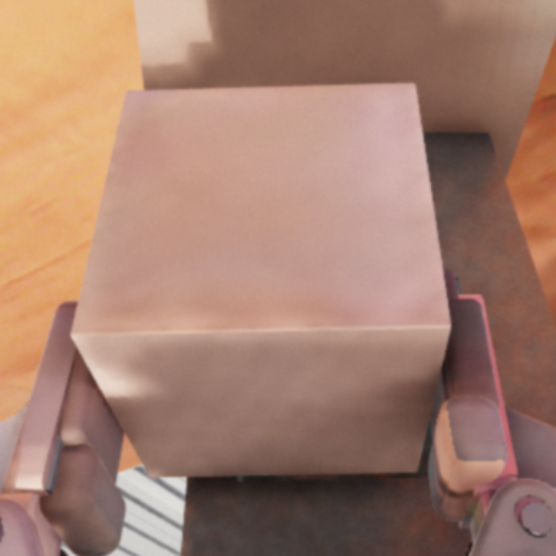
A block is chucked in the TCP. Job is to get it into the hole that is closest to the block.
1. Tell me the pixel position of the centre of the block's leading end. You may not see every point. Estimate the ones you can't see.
(284, 359)

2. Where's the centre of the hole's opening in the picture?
(361, 366)

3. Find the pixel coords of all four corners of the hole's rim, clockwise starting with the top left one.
(242, 277), (458, 277), (506, 475), (236, 481)

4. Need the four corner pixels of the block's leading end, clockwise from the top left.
(176, 266), (396, 260), (417, 473), (149, 478)

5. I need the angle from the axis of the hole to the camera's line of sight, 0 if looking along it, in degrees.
36 degrees

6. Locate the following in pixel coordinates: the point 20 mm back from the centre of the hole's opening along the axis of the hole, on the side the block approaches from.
(368, 317)

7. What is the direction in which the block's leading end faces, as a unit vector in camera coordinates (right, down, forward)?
[0.03, 0.60, 0.80]

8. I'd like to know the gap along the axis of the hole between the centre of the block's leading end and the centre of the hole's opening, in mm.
7 mm

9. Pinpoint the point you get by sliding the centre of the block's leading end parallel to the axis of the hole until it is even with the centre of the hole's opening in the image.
(284, 374)

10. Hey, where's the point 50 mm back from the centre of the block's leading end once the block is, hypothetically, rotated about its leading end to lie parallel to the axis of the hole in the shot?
(288, 205)

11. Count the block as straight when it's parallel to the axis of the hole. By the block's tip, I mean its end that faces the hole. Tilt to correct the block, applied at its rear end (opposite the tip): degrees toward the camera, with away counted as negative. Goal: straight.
-6°

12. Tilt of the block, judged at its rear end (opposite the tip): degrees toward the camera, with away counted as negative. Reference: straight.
6°

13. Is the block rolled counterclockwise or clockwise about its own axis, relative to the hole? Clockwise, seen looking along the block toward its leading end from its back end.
clockwise

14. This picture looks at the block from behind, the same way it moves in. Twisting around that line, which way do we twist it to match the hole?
Counterclockwise.

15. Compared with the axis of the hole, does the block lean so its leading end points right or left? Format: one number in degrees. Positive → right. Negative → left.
3

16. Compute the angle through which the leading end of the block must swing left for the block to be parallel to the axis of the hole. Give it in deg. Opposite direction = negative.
3

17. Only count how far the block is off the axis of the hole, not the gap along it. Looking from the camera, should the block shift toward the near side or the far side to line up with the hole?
Far side

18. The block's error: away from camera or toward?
Toward the camera.

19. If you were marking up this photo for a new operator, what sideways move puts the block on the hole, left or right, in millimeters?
Right, 19 mm

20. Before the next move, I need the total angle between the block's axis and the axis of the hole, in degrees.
7 degrees
